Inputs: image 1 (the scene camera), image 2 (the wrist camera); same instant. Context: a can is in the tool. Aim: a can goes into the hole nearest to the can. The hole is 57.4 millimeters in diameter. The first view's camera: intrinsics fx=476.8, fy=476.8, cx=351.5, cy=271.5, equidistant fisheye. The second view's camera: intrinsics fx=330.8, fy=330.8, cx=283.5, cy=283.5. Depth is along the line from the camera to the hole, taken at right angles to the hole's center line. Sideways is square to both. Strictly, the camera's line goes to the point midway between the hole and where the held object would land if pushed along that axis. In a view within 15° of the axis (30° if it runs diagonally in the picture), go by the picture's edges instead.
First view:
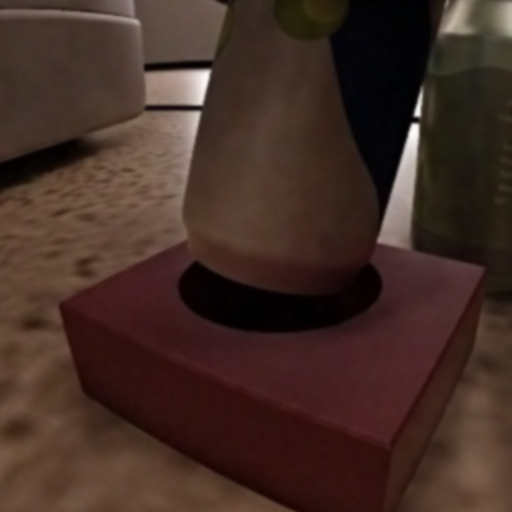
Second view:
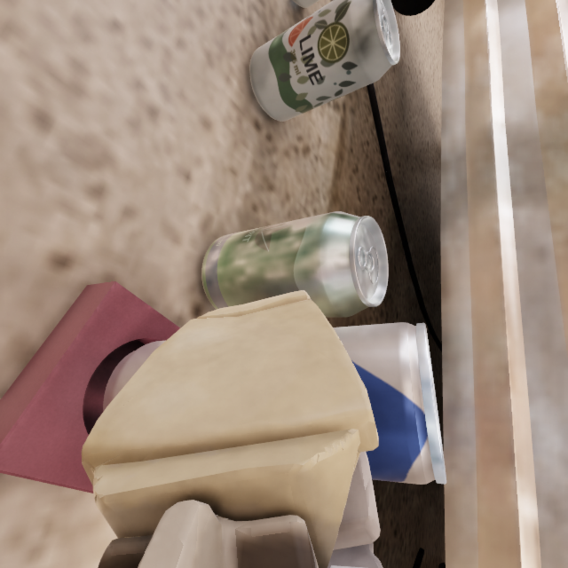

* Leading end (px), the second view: (144, 395)

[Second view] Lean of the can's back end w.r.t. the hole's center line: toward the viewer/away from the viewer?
Away

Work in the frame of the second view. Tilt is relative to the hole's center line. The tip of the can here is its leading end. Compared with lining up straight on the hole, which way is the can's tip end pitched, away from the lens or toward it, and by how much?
Toward the lens, 10°
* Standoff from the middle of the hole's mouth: 5.4 mm
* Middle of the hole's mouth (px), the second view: (142, 394)
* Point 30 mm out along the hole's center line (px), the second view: (178, 403)
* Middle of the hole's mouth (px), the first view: (280, 277)
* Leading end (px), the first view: (271, 259)
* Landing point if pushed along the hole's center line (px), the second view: (138, 394)
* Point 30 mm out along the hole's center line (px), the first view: (279, 172)
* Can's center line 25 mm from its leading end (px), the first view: (292, 171)
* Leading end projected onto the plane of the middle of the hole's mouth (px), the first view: (271, 276)
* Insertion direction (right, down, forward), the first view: [-0.05, 0.90, 0.43]
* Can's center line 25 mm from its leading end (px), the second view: (184, 395)

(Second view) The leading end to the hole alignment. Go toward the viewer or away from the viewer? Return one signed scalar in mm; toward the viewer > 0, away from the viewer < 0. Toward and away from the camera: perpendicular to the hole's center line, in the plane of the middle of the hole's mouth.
-2.4

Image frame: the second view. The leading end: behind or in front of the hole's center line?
In front

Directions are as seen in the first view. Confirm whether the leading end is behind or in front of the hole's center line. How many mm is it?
Behind, 0.6 mm

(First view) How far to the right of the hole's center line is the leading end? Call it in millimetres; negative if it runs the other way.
-2.3

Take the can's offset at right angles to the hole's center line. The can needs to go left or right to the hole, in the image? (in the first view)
Right
